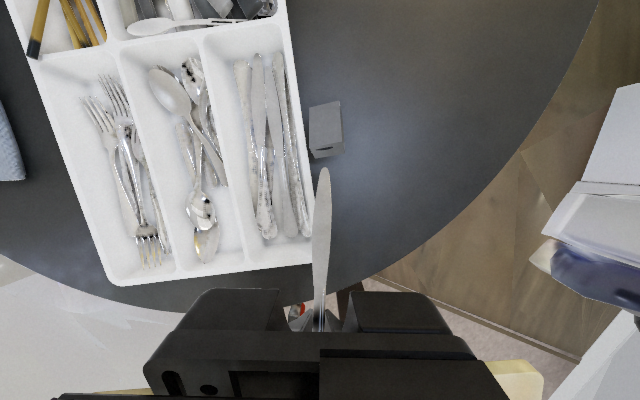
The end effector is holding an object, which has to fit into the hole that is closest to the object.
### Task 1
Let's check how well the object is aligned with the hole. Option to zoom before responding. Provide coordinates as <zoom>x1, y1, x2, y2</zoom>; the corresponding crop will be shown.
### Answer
<zoom>270, 140, 380, 250</zoom>
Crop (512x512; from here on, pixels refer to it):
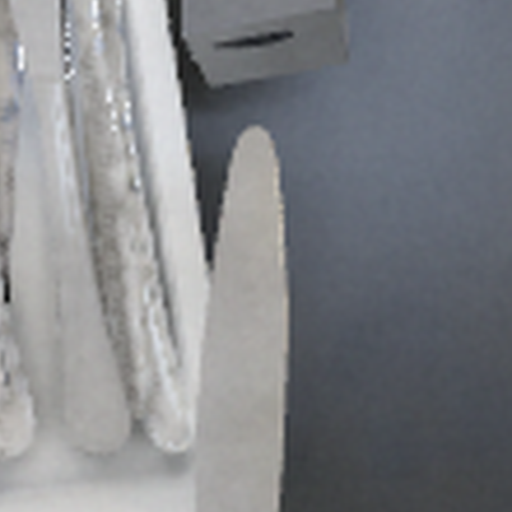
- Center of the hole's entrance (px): (253, 41)
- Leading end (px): (254, 127)
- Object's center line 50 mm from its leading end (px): (247, 341)
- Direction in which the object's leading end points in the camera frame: [0.04, -0.93, 0.37]
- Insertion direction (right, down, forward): [-0.02, -0.93, 0.37]
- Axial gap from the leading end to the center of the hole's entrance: 19 mm
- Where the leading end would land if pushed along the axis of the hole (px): (252, 56)
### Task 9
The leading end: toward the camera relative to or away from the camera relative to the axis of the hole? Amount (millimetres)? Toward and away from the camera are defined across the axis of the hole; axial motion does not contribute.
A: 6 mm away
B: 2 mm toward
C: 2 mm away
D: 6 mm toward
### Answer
A
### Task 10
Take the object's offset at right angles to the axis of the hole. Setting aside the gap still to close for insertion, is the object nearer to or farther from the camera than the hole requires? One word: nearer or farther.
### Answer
farther
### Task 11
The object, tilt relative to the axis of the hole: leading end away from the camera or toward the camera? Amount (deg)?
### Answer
0°
